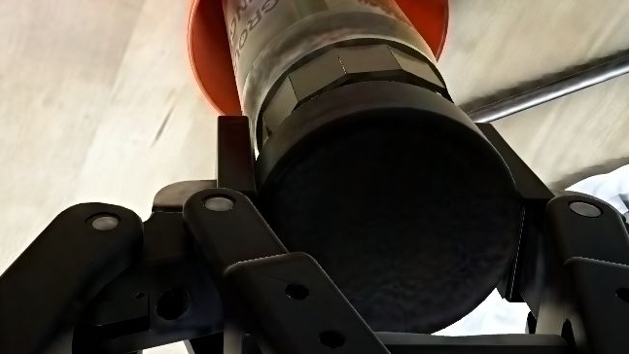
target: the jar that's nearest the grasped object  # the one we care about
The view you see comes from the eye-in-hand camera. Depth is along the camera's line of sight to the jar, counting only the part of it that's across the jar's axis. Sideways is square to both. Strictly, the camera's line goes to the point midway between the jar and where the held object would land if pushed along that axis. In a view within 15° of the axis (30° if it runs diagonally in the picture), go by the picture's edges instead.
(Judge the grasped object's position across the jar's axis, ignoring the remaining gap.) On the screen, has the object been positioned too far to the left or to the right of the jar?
It has been positioned too far to the left.
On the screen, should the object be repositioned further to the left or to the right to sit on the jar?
It should be repositioned further to the right.
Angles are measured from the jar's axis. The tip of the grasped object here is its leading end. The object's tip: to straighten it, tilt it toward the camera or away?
Toward, by 11°.
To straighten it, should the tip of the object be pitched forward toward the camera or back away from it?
The tip should be pitched forward toward the camera.
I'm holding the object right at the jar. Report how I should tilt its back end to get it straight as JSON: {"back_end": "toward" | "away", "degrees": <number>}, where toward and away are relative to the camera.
{"back_end": "away", "degrees": 11}
